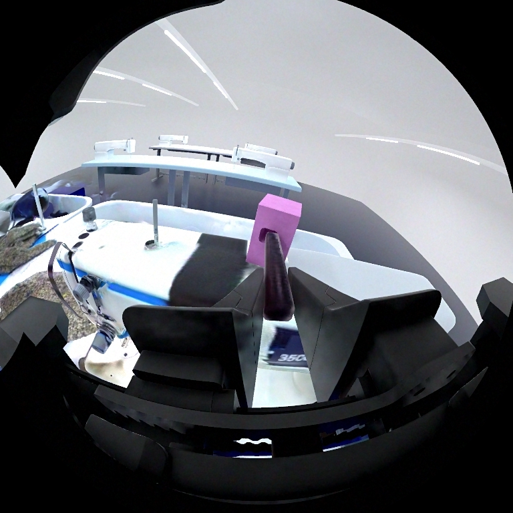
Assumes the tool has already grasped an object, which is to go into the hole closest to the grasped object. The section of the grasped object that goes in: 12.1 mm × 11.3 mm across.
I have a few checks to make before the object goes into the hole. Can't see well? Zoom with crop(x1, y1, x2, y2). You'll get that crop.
crop(240, 200, 340, 300)
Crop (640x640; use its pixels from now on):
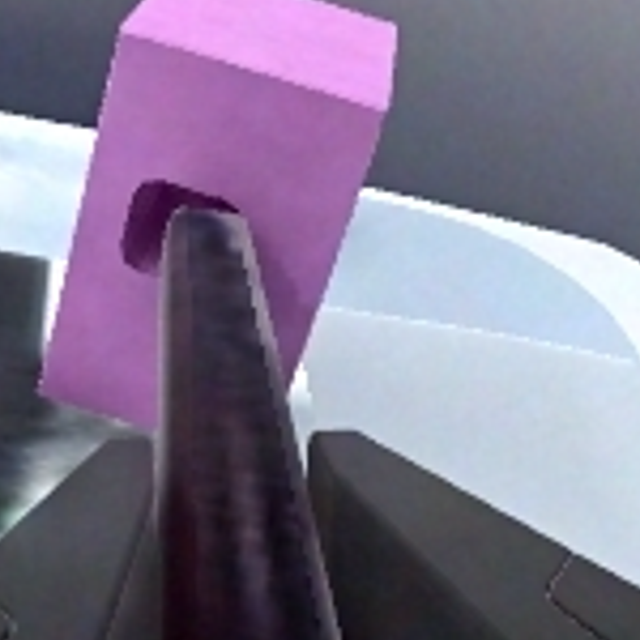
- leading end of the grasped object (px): (203, 241)
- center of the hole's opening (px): (180, 236)
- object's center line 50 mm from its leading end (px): (224, 457)
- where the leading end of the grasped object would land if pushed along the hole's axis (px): (207, 232)
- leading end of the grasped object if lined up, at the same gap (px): (176, 245)
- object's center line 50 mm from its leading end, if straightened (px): (116, 455)
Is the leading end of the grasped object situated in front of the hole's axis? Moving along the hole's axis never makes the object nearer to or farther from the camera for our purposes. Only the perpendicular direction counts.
yes
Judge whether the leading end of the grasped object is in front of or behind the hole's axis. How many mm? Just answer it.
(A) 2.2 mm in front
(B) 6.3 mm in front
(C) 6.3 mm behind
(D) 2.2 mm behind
A
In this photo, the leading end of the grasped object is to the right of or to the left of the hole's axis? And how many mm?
right, 3.2 mm
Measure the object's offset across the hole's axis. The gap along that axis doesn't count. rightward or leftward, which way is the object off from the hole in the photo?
rightward
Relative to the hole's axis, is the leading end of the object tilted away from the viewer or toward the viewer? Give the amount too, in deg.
away, 5°
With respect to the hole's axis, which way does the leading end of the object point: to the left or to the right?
left
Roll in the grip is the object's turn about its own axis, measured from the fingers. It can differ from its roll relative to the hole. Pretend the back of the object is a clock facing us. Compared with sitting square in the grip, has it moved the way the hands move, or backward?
It has moved the way the hands move, 8°.
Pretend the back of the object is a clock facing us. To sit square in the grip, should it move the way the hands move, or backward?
It should move backward, 8°.
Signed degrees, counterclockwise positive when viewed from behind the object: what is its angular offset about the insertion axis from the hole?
+7
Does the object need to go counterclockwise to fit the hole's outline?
No
